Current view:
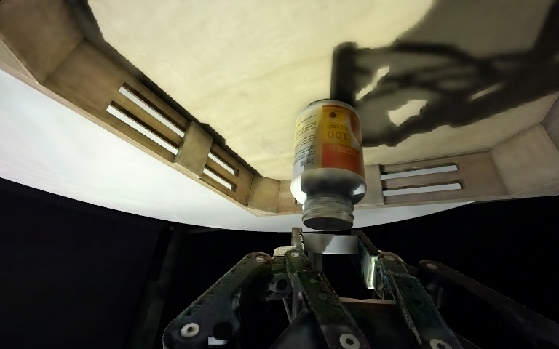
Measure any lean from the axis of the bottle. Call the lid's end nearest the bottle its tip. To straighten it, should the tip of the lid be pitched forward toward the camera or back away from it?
The tip should be pitched back away from the camera.
